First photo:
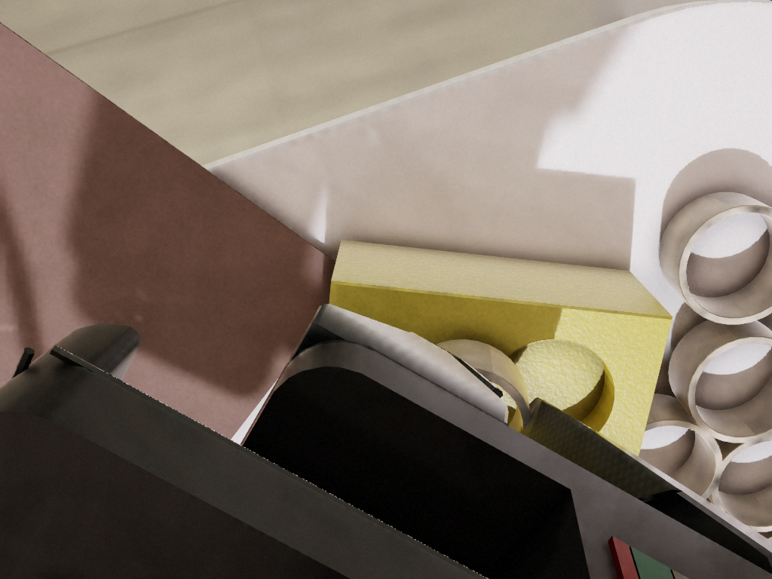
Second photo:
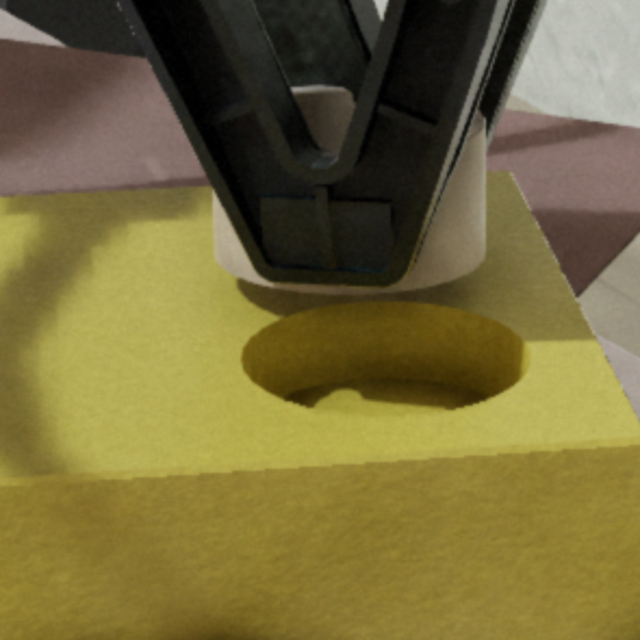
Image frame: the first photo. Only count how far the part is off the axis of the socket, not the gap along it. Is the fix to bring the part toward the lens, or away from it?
Away from the lens, 7 mm.
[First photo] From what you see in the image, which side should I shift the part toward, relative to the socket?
The right
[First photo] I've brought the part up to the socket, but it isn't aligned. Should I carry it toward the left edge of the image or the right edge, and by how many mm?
The right edge, 17 mm
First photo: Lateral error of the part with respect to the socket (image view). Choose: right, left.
Left
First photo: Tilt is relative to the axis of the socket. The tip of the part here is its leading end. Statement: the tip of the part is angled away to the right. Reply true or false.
true
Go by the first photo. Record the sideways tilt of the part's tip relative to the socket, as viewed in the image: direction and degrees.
Right, 3.7°
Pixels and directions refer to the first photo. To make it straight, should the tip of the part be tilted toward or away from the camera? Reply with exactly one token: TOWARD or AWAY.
TOWARD
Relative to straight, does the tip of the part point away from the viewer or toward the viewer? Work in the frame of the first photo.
away
